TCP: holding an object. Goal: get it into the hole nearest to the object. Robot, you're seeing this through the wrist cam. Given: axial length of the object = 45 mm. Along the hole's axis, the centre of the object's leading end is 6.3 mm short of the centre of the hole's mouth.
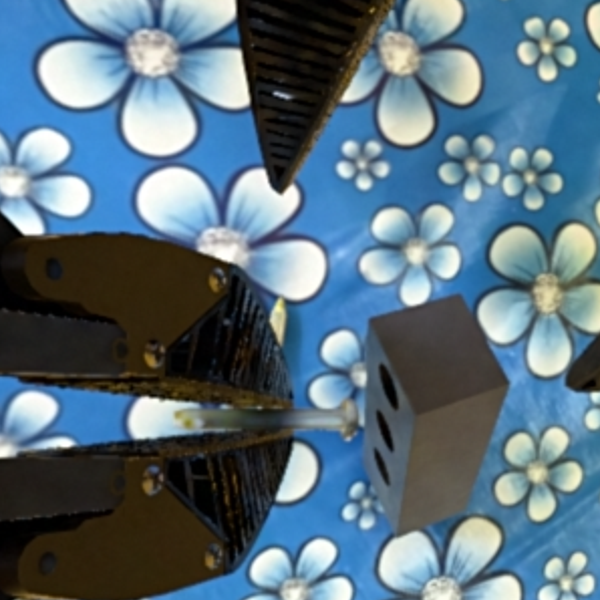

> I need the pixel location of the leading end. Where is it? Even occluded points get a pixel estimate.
(356, 418)
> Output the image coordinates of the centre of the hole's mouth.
(384, 430)
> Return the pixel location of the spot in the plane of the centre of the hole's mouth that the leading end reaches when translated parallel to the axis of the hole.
(378, 411)
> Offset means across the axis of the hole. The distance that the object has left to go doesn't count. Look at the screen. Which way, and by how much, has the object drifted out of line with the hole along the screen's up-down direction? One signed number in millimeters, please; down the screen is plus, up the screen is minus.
-6 mm
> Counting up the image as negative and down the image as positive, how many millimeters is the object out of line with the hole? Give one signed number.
-6 mm
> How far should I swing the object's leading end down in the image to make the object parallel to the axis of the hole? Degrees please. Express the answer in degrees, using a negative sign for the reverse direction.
-18.2
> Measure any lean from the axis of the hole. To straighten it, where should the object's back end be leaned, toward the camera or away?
It should be leaned away from the camera.
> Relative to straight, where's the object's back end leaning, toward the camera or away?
It's leaning toward the camera.
